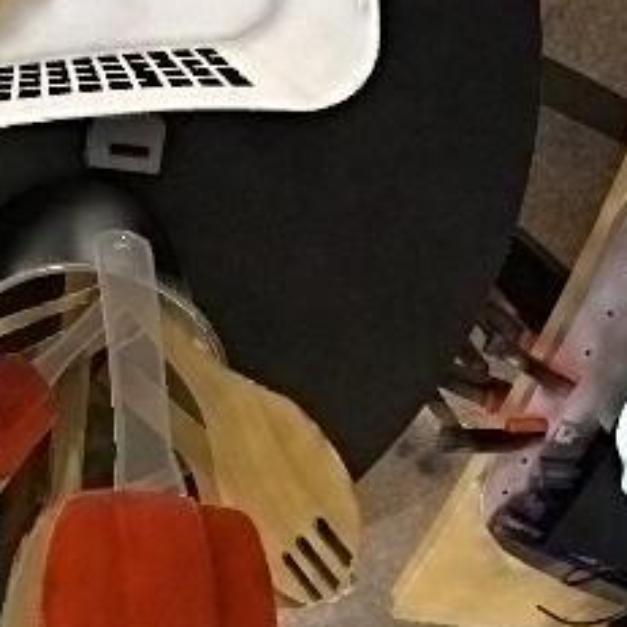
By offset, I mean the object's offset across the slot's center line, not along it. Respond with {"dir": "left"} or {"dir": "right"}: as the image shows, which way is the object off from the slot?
{"dir": "left"}
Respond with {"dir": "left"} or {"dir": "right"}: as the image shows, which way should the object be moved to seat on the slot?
{"dir": "right"}
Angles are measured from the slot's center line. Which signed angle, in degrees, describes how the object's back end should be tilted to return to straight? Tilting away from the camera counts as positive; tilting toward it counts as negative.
-3°
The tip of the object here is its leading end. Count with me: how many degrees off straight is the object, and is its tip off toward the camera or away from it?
3 degrees, toward the camera.
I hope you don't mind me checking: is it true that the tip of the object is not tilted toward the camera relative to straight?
No
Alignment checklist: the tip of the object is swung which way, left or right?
right
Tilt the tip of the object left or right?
Left
